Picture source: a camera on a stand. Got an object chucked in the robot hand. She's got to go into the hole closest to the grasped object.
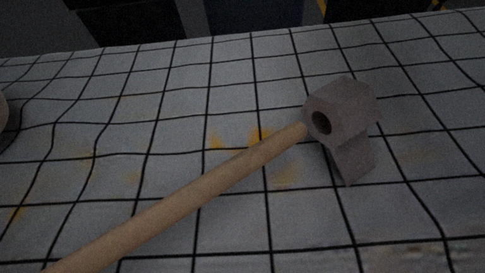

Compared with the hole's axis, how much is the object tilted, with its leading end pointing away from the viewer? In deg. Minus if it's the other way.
0
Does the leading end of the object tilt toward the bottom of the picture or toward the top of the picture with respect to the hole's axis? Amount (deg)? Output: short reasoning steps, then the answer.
Leading end at [302, 127]
50 mm back along its center line: [232, 170]
If it were straight, that would be at [231, 168]
The difference has a component of 1.9 px toward the bottom of the picture
At about 1.8 px/mm, that's 1.9 / 1.8 = 1.1 mm
Its back end leans asin(1.1 / 50) = 1° that way, so its leading end points toward the top of the picture
Final answer: up, 1°
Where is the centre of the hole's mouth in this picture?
[321, 123]
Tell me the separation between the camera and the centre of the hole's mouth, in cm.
14.4 cm
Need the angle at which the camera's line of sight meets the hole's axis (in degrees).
58°
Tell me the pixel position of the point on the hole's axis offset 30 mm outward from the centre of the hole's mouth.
[283, 145]
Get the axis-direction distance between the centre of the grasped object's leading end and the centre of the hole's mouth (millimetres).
14.5 mm
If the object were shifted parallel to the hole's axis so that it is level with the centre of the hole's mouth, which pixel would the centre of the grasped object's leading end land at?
[320, 117]
